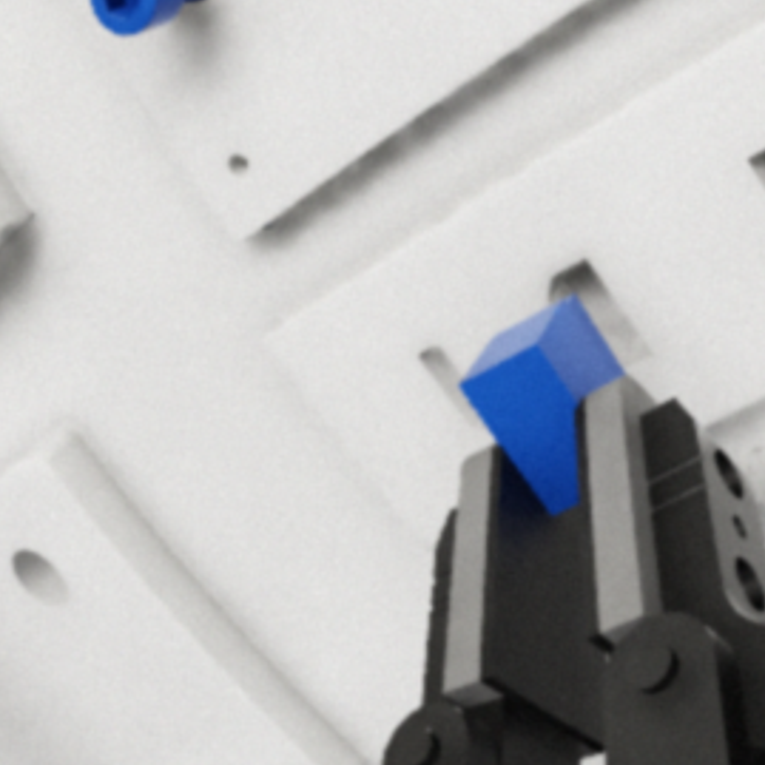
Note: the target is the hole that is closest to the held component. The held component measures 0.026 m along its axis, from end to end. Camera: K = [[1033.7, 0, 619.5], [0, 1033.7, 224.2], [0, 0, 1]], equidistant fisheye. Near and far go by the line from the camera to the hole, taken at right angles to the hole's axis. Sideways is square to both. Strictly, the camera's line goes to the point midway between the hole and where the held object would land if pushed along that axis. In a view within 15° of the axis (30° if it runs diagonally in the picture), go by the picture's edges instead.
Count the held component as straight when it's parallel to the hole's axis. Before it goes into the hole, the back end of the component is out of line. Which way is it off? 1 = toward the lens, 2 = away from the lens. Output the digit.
1
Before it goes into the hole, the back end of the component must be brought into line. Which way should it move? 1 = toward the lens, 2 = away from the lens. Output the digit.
2
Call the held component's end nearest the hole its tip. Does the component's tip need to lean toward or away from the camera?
It needs to lean toward the camera.
